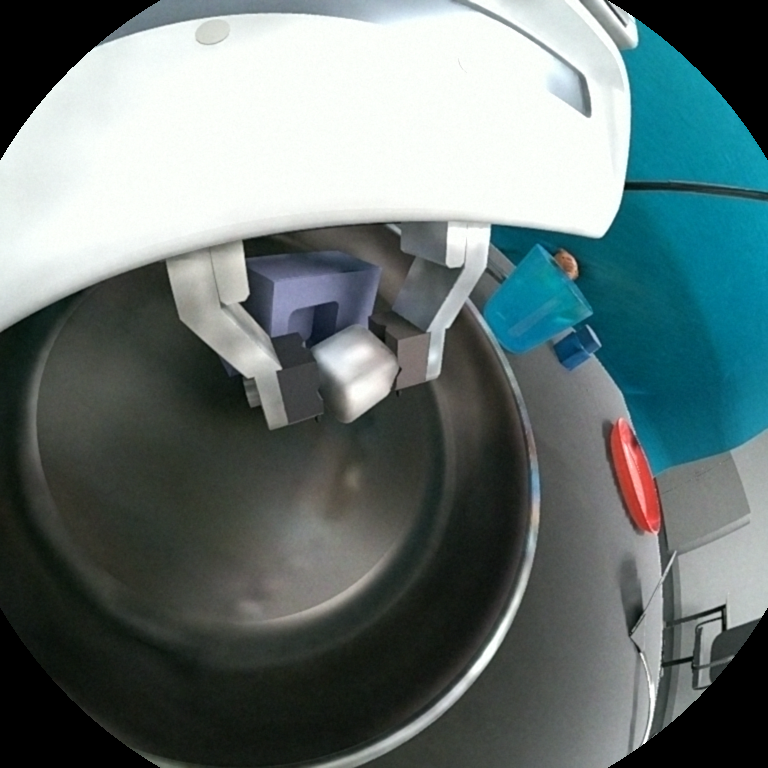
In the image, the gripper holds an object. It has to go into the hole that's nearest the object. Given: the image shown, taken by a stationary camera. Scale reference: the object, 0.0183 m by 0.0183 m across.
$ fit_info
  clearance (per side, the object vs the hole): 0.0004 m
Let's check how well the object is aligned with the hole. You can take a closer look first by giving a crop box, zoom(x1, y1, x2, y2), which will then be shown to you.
zoom(220, 250, 410, 440)
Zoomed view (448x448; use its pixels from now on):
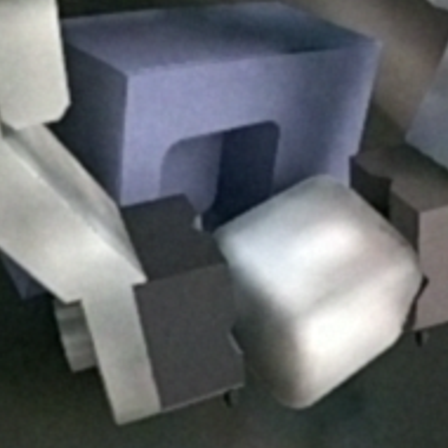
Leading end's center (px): [260, 240]
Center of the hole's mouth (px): [218, 198]
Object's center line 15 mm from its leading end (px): [343, 325]
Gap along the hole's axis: 9.0 mm
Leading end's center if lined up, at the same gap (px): [266, 229]
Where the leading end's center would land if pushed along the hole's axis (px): [212, 208]

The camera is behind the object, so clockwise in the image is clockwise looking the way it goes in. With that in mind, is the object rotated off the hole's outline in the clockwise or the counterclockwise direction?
It's rotated off in the counterclockwise direction.

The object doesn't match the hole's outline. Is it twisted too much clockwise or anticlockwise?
anticlockwise

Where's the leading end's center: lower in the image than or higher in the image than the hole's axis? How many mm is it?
Lower, 1.5 mm

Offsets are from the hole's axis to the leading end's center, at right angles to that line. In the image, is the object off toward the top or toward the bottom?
Bottom

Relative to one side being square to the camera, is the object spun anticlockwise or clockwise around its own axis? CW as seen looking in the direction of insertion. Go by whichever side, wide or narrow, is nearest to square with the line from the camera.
Clockwise

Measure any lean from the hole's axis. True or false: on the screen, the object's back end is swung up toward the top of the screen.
False

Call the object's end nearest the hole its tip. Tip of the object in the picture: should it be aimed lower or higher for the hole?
lower

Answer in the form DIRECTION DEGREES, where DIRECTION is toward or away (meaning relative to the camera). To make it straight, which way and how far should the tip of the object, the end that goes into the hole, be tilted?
away 7

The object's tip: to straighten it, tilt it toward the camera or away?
Away, by 7°.
